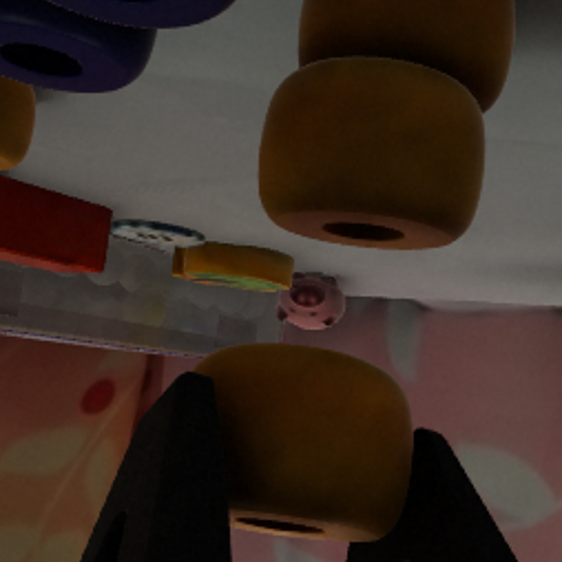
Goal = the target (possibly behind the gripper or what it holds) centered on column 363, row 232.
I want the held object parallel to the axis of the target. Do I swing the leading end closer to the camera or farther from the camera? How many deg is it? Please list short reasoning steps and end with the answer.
If it were straight, the held object would be seen about 89° from end-on
It's seen about 74° from end-on
Its back end leans 89 - 74 = 15° closer to the camera, so its leading end points farther from the camera
So: closer, 15°
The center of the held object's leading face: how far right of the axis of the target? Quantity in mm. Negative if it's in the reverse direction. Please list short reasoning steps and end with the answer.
Leading end at [302, 373], target at [363, 232]
Gap along the axis ≈ 18.6 mm
Pushed straight on, it lands at [319, 227]
Its miss has a component of 43.9 px left
Scale that way ≈ 7.87 px/mm
Offset = 43.9 / 7.87 = 5.6 mm
So: -5.6
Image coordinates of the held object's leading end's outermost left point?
[199, 359]
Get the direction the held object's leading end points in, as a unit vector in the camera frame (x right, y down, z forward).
[0.13, -0.92, 0.38]
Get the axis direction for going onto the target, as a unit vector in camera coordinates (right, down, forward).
[0.11, -0.99, 0.11]
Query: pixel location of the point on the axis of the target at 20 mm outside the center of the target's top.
[345, 390]
